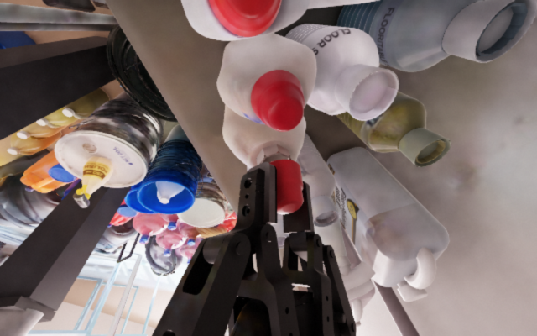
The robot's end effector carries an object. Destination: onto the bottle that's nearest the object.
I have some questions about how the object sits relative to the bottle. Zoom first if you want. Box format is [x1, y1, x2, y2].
[210, 130, 310, 230]
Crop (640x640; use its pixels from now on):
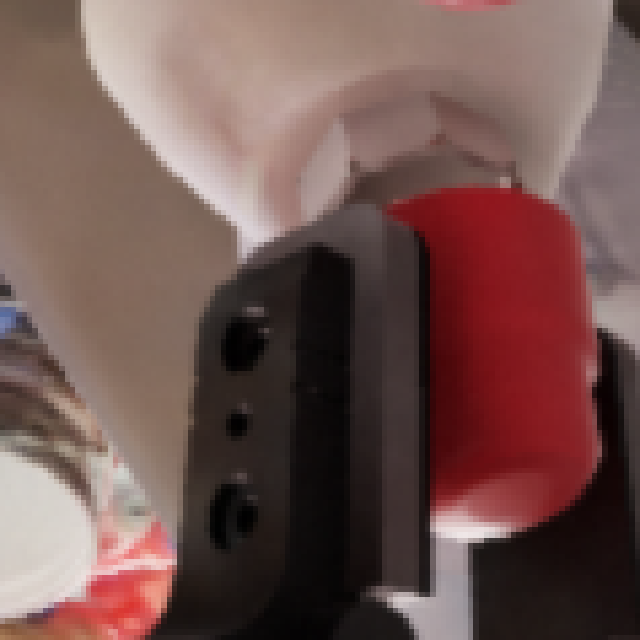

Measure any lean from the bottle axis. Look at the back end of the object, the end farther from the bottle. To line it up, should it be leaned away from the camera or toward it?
Toward it

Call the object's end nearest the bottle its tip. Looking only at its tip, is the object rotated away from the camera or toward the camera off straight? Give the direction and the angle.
Toward the camera, 10°

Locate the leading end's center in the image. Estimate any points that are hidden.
[436, 285]

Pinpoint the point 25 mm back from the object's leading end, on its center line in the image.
[499, 470]

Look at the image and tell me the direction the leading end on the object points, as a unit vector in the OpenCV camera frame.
[-0.23, -0.74, 0.63]

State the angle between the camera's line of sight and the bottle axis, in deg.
41°

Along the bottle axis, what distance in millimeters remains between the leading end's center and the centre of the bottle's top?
9.1 mm

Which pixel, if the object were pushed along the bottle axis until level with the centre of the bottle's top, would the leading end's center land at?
[422, 236]

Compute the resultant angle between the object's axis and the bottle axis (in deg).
10°
